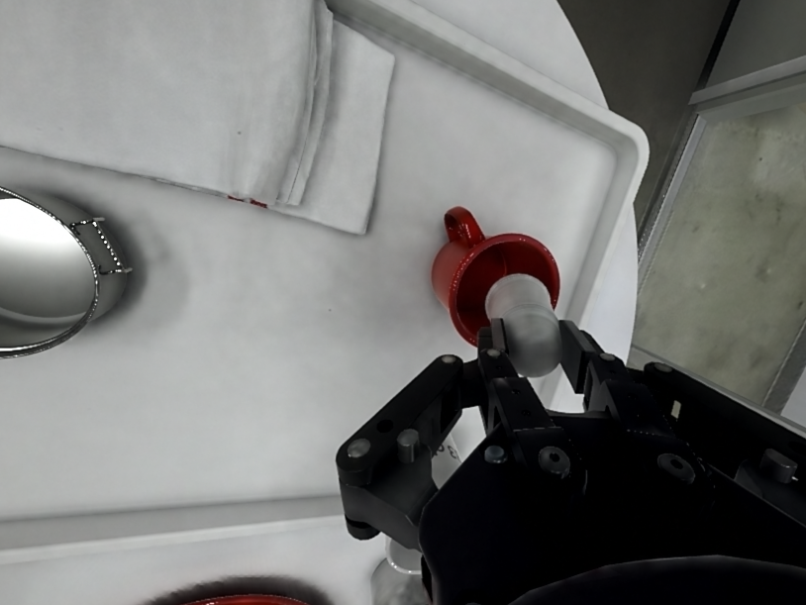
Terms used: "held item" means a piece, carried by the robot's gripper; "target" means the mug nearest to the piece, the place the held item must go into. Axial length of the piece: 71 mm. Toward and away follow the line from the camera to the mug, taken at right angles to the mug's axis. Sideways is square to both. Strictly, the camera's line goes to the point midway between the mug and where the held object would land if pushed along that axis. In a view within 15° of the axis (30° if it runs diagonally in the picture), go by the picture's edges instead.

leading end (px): (517, 304)
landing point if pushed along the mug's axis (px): (510, 300)
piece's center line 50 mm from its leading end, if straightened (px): (562, 331)
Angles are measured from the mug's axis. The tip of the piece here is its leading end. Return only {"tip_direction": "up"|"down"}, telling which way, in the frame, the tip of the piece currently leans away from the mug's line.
{"tip_direction": "up"}
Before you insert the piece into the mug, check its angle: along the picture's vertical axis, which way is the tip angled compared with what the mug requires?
Up
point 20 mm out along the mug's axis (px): (523, 304)
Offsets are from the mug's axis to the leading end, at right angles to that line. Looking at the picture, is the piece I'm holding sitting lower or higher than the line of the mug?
lower
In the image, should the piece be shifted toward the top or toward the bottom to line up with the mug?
Toward the top
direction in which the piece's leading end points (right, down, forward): [0.06, -0.32, 0.95]
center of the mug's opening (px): (509, 296)
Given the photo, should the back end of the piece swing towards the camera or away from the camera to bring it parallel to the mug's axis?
away
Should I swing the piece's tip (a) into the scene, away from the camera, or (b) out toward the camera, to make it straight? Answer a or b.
b
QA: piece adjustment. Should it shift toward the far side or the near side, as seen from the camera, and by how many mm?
Near side, 2.9 mm
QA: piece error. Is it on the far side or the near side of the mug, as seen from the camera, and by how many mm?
Far side, 2.9 mm
